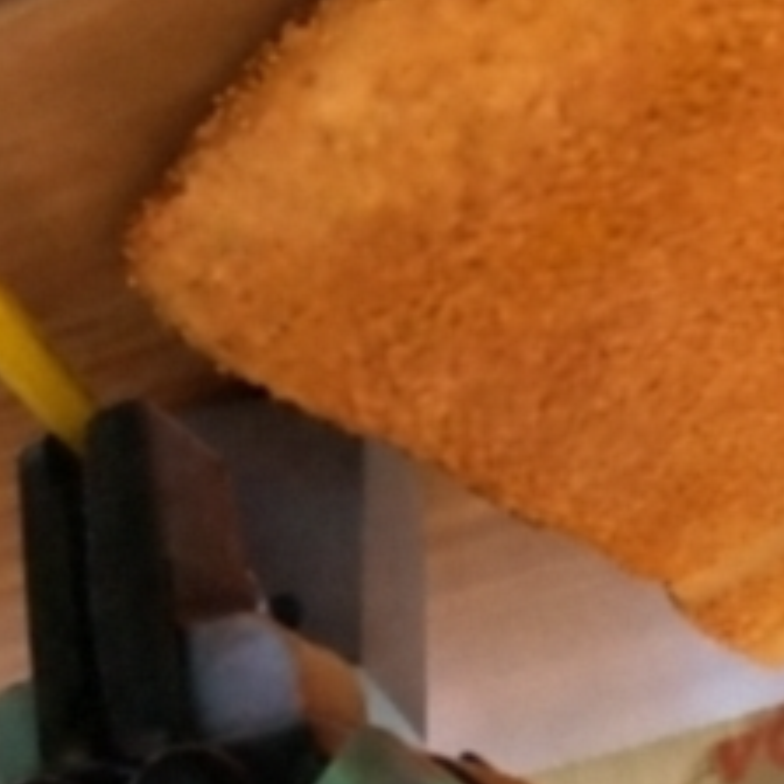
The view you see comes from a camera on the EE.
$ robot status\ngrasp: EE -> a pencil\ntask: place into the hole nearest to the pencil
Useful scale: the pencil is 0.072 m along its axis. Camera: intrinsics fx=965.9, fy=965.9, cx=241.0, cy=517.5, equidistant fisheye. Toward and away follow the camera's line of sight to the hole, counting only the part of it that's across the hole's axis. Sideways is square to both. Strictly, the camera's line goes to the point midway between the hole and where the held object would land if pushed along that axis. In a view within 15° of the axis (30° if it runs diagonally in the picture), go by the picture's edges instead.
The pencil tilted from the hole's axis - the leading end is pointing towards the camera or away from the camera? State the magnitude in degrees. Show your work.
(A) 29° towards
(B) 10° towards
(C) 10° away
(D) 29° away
If it were straight, the pencil would be seen about 34° from end-on
It's seen about 44° from end-on
Its rear end leans 44 - 34 = 10° away from the camera, so its leading end points towards the camera
So: B
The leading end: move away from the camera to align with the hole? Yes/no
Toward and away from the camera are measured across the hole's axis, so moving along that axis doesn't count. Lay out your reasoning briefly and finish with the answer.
Leading end at [262, 616], hole at [280, 615]
Gap along the axis ≈ 7.4 mm
Pushed straight in, it lands at [282, 637]
Its miss has a component of 17.7 px towards the camera
Scale that way ≈ 5.87 px/mm
Offset = 17.7 / 5.87 = 3.0 mm
So: Yes
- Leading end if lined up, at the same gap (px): [261, 593]
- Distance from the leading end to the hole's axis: 3.6 mm
